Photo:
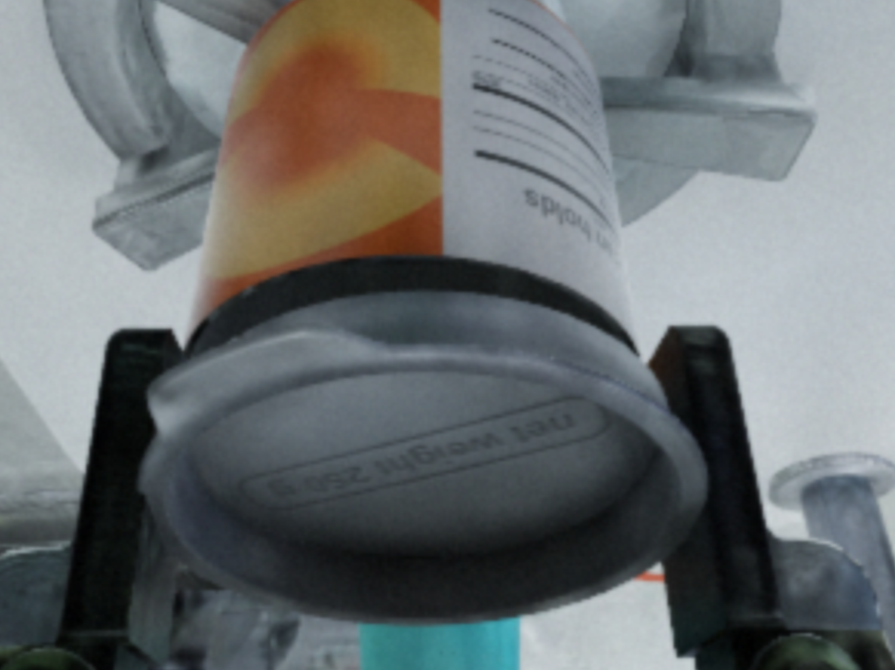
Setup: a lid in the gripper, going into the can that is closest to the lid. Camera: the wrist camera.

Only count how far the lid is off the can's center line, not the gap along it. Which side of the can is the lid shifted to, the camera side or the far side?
The camera side, 10.8 mm.
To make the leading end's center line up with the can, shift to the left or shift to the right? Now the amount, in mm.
1.5 mm left
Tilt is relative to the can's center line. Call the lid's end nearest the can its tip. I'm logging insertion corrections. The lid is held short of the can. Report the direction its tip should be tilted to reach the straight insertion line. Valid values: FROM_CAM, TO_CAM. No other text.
TO_CAM
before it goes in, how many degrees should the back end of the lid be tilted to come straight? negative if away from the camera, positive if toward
-4°
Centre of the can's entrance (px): (412, 393)
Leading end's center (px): (422, 447)
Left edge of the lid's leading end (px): (178, 448)
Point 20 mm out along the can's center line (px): (410, 527)
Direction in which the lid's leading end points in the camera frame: [-0.01, -0.76, 0.66]
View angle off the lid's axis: 59°
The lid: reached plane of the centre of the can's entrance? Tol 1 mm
No
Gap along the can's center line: 14.0 mm
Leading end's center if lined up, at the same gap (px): (410, 485)
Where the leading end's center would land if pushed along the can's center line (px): (423, 352)
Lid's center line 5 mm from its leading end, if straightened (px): (422, 485)
